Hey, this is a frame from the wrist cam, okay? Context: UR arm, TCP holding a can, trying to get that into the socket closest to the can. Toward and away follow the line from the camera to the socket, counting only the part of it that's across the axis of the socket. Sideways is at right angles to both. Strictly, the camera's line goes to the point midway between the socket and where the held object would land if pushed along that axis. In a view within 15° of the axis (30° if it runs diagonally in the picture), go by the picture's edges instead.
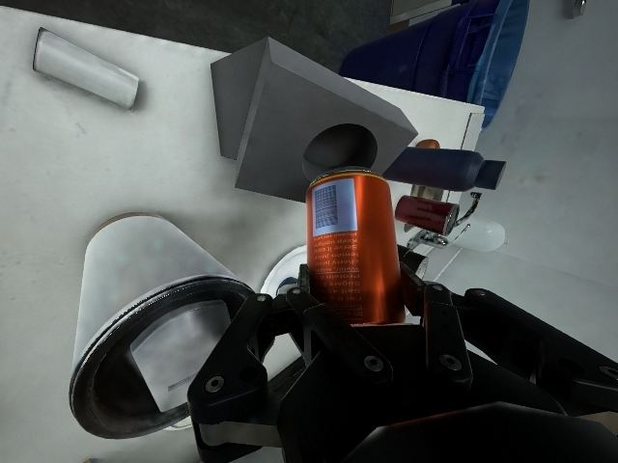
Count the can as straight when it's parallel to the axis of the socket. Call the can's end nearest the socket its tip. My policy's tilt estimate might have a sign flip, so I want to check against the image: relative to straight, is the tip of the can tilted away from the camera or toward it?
The tip is tilted toward the camera.
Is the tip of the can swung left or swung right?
It's swung right.
